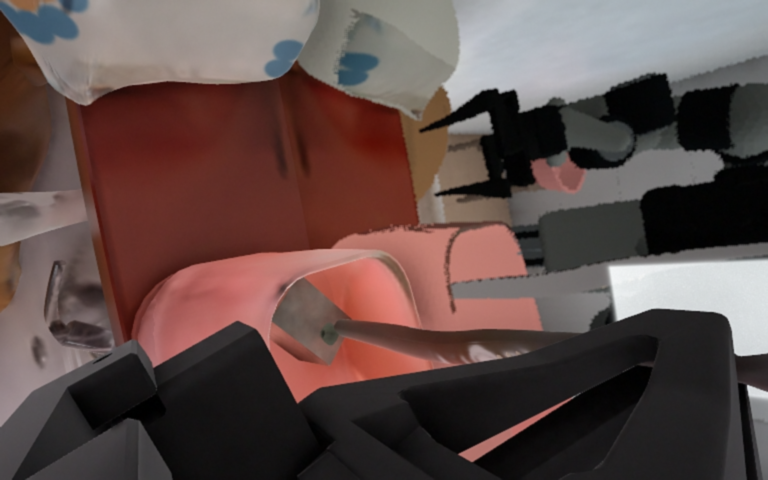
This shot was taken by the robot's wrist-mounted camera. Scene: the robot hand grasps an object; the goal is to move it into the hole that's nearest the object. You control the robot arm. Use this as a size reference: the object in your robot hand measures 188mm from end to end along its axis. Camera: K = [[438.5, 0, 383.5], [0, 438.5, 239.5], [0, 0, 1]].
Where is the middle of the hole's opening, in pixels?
(329, 334)
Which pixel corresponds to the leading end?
(341, 327)
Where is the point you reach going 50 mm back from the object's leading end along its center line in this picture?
(400, 338)
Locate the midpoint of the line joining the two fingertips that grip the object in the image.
(696, 334)
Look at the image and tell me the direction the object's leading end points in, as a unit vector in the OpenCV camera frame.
[-0.52, 0.09, 0.85]
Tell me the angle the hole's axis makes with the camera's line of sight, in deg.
37°
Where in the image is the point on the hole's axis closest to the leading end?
(338, 335)
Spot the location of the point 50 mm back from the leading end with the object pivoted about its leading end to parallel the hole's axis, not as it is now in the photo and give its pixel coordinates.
(421, 334)
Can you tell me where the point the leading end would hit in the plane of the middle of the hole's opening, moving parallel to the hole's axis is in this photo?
(332, 326)
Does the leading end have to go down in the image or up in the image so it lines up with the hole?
Down
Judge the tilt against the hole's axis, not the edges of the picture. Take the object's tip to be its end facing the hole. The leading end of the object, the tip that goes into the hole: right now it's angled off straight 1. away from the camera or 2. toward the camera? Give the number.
1
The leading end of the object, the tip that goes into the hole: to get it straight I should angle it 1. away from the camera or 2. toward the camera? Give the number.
2
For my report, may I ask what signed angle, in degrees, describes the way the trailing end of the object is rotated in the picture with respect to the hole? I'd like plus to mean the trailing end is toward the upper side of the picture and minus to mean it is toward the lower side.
-3°
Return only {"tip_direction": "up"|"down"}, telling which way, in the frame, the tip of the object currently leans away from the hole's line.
{"tip_direction": "up"}
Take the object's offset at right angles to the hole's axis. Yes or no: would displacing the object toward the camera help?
Yes
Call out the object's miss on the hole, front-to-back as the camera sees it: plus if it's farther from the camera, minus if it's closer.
+1.3 mm
